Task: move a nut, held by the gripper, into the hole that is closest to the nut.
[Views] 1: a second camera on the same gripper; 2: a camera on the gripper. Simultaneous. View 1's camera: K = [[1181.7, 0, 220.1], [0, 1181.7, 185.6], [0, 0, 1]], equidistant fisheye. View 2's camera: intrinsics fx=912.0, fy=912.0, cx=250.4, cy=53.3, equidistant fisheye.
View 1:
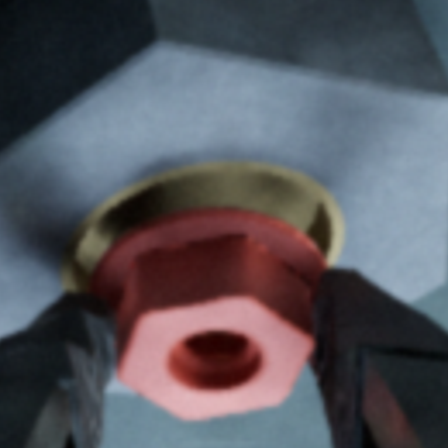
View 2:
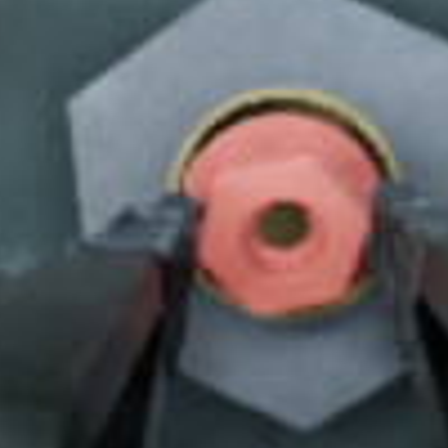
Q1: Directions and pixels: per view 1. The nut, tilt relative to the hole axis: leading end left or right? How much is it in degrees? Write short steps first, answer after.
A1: Leading end at [210, 292]
10 mm back along its center line: [213, 346]
If it were straight, that would be at [223, 351]
The difference has a component of 8.8 px left
At about 7.36 px/mm, that's 8.8 / 7.36 = 1.2 mm
Its tail end leans asin(1.2 / 10) = 7° that way, so its leading end points right
So: Right, 7°

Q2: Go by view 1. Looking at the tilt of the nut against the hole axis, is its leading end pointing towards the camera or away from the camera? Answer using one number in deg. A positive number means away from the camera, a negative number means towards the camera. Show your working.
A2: Leading end at [210, 292]
10 mm back along its center line: [213, 346]
If it were straight, that would be at [223, 351]
The difference has a component of 5.8 px towards the camera
At about 3.87 px/mm, that's 5.8 / 3.87 = 1.5 mm
Its tail end leans asin(1.5 / 10) = 9° that way, so its leading end points away from the camera
So: 9
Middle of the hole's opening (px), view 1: [204, 259]
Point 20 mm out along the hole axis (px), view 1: [231, 375]
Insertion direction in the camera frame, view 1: [-0.19, -0.75, 0.64]
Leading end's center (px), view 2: [282, 212]
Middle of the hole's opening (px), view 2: [284, 206]
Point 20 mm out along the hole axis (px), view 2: [270, 232]
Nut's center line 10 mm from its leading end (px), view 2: [283, 233]
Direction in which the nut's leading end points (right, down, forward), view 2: [0.01, -0.16, 0.99]
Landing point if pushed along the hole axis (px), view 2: [285, 205]
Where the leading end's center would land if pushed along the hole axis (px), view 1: [202, 260]

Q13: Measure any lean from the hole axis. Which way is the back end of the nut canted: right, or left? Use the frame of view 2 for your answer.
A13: It's canted right.
